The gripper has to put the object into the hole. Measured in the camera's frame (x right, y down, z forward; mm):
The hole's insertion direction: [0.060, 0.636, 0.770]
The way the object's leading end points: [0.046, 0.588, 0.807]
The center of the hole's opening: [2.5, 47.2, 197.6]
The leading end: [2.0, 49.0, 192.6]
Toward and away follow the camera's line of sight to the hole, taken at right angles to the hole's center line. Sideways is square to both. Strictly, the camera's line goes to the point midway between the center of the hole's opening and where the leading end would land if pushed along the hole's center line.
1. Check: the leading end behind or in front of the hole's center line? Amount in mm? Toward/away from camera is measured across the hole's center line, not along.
4.5 mm in front
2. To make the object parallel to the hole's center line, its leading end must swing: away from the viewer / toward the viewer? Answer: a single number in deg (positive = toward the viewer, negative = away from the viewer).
4
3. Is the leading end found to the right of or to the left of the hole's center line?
left
